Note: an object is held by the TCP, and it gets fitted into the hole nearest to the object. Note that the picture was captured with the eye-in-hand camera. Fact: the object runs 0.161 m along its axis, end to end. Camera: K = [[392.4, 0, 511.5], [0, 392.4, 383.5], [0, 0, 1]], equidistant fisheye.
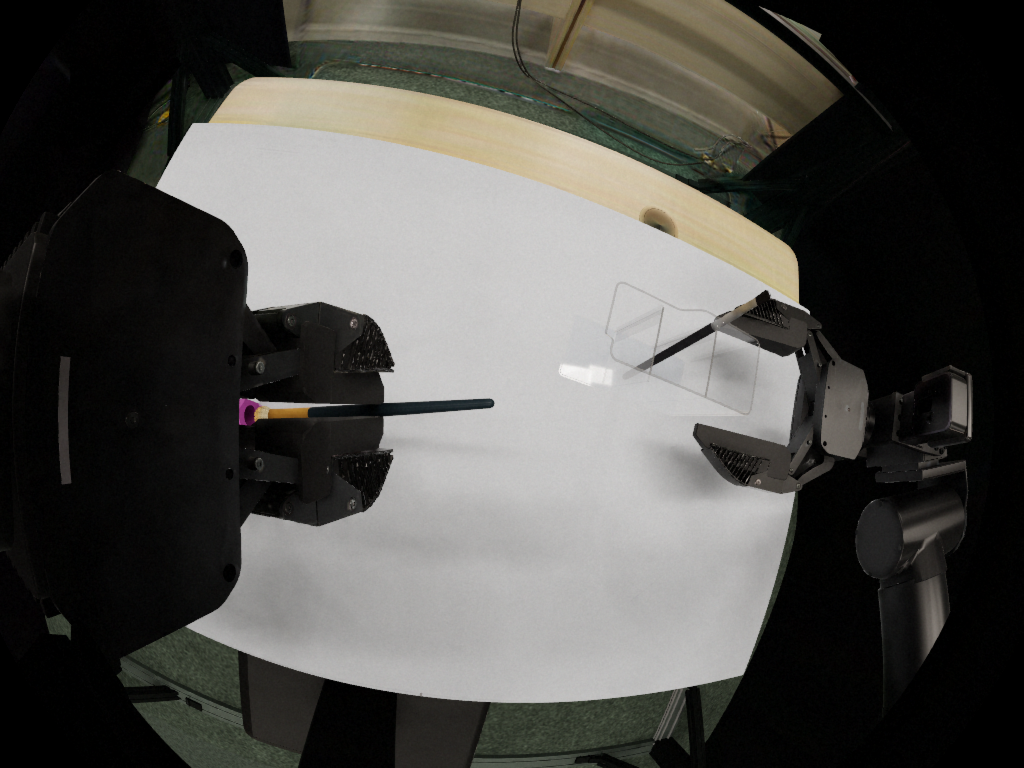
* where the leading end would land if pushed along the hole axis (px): [246, 416]
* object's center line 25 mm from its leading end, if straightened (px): [280, 414]
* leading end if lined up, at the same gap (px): [260, 415]
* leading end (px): [256, 416]
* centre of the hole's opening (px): [250, 415]
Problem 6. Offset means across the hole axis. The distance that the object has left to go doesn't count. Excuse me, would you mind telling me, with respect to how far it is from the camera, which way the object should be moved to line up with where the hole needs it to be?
Farther from the camera
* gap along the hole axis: 11.4 mm
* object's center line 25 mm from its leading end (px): [281, 414]
